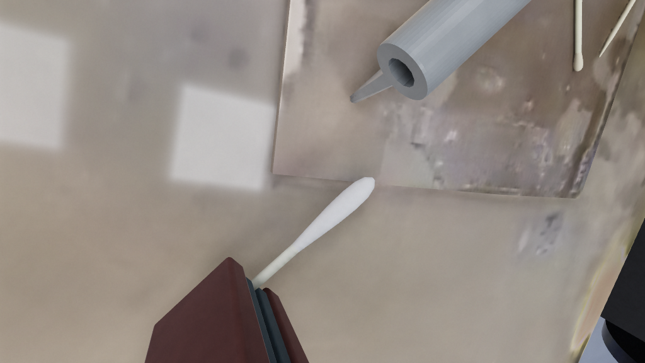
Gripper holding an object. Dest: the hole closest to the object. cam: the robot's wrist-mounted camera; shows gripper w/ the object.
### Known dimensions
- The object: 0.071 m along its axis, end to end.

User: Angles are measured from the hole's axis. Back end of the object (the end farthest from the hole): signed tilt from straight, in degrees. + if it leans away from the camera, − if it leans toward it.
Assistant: 2.4°
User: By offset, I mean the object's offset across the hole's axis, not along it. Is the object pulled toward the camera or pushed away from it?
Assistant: pushed
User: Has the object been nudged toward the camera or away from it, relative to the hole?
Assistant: Away from it
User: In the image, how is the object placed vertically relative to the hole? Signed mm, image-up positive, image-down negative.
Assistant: -11.6 mm
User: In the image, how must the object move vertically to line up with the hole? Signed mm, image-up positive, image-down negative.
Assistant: +11.6 mm
